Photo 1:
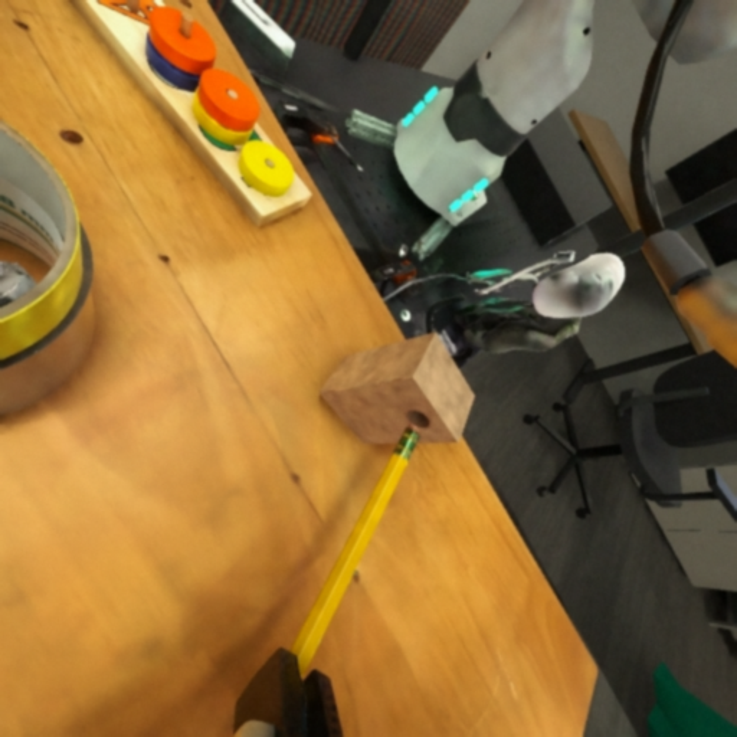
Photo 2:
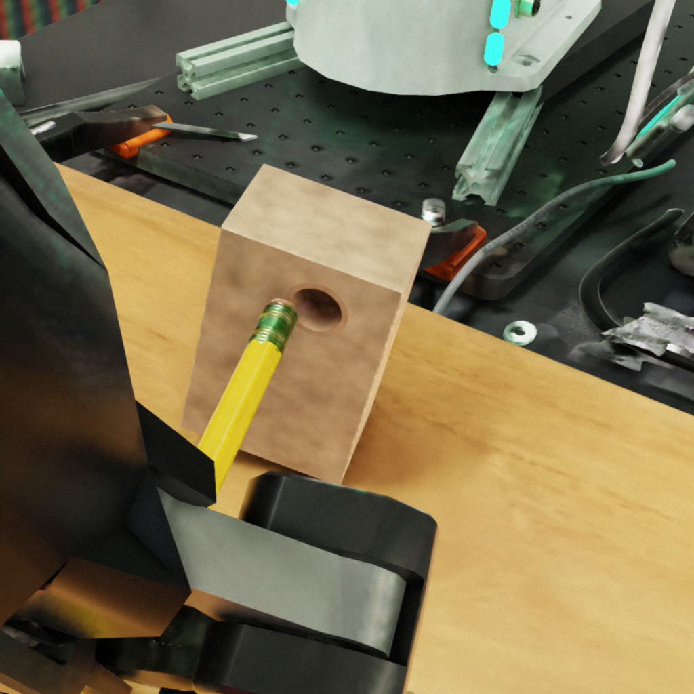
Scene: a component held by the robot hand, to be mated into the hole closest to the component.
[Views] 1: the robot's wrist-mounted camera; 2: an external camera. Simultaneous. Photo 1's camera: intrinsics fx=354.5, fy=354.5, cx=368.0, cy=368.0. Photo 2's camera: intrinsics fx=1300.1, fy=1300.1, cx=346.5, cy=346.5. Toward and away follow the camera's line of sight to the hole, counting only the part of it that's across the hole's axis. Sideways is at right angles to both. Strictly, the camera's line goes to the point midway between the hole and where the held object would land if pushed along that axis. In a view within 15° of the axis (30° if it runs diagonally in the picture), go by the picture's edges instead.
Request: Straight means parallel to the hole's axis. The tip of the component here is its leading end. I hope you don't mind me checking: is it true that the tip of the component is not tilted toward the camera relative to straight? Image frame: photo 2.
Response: No
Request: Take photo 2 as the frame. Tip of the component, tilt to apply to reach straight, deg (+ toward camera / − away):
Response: -4°
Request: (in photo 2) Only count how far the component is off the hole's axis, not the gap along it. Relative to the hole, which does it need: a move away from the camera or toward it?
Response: away
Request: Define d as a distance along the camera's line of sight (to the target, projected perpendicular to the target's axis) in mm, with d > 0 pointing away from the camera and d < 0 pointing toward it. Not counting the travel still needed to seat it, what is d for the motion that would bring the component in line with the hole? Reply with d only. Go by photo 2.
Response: 6
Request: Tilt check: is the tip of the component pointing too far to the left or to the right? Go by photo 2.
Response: left
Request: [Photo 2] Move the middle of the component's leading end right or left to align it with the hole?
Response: Right
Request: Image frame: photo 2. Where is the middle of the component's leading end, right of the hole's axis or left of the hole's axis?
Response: Left
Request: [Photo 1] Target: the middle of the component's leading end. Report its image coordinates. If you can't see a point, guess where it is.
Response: (415, 426)
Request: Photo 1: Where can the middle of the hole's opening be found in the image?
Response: (417, 419)
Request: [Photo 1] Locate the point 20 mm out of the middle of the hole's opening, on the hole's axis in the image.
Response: (404, 449)
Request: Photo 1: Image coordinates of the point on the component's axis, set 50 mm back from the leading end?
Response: (367, 520)
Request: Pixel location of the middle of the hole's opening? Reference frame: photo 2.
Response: (315, 310)
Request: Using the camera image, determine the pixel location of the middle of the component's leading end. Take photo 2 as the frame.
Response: (285, 305)
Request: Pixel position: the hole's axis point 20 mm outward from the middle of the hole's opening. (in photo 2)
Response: (292, 354)
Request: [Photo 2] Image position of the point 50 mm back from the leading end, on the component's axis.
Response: (220, 443)
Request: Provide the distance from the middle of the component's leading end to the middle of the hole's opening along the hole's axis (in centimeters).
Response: 1.1 cm
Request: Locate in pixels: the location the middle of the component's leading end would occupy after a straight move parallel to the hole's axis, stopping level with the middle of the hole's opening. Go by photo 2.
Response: (298, 281)
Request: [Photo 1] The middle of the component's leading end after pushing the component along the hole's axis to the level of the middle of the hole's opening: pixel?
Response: (422, 410)
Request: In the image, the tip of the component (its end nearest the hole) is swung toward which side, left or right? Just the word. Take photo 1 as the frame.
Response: right
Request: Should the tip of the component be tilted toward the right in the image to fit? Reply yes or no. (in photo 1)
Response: no
